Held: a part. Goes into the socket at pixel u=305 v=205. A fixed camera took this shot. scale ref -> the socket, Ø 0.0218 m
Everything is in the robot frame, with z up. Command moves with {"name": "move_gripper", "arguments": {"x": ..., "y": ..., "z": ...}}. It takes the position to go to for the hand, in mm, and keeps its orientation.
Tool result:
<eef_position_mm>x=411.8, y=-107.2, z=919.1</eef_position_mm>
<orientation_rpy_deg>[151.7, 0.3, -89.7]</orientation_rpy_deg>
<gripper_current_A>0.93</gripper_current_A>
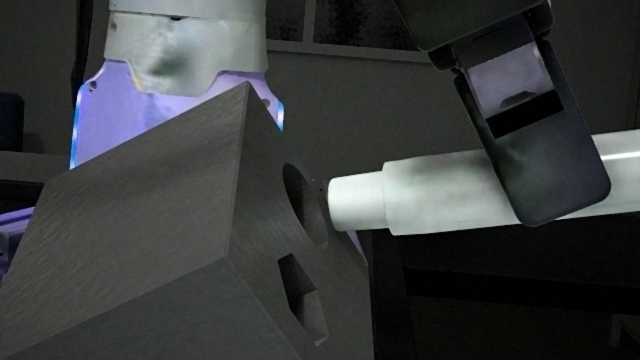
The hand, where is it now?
x=411.8, y=-107.2, z=919.1
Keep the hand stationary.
{"name": "move_gripper", "arguments": {"x": 411.8, "y": -107.2, "z": 919.1}}
